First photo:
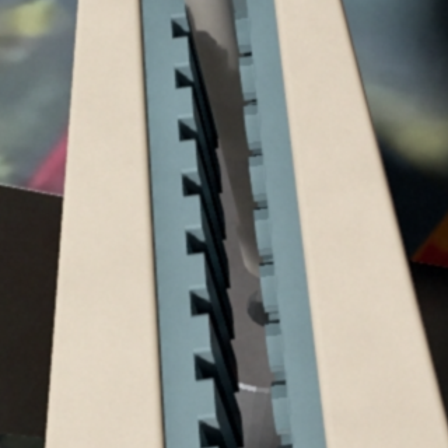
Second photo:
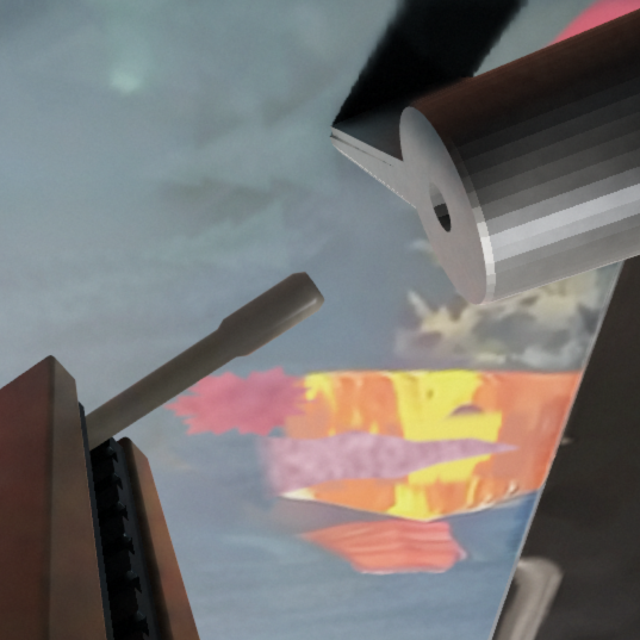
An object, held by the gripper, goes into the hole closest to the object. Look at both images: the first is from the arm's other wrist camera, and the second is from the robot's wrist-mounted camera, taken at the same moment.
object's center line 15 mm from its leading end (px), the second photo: [185, 370]
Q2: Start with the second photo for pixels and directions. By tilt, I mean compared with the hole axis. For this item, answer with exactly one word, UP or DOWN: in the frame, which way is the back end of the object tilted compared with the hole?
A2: DOWN
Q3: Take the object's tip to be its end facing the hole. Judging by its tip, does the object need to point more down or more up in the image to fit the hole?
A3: down
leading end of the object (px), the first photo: [267, 261]
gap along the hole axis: 13 mm
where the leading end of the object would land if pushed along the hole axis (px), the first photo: [256, 332]
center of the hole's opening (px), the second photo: [439, 207]
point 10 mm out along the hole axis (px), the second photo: [332, 246]
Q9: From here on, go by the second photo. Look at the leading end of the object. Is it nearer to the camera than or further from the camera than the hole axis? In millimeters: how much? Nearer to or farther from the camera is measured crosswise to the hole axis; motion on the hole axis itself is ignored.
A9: 2 mm nearer
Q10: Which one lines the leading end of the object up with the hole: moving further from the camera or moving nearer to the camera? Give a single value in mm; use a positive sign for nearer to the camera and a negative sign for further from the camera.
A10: -2
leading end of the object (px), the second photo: [314, 285]
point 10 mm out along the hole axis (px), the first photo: [278, 253]
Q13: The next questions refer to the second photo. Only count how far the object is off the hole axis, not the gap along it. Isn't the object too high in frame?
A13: No
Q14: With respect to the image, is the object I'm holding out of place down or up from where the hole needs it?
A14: down
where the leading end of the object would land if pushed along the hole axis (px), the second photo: [455, 235]
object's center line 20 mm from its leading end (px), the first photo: [245, 163]
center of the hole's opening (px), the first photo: [269, 307]
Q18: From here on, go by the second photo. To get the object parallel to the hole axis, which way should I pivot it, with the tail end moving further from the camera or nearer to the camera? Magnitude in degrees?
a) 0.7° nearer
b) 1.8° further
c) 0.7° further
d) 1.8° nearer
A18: b
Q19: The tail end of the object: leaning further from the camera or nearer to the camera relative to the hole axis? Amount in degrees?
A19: 1.8° nearer
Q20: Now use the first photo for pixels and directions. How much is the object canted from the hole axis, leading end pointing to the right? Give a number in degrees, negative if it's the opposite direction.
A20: 8.9
